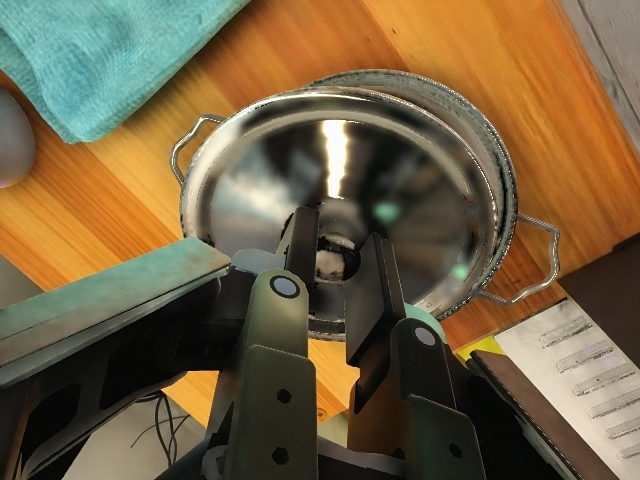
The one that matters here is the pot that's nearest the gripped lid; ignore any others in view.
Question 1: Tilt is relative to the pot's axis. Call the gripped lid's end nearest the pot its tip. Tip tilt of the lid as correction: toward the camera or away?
As correction, the tip should be tilted 13° away from the camera.
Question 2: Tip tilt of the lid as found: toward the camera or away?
As found, the tip is tilted 13° toward the camera.
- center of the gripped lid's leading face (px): (334, 237)
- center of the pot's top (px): (368, 223)
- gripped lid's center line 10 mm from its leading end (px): (332, 257)
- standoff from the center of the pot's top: 11.4 mm
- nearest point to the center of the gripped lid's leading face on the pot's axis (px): (369, 237)
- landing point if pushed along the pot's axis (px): (336, 223)
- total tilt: 13 degrees
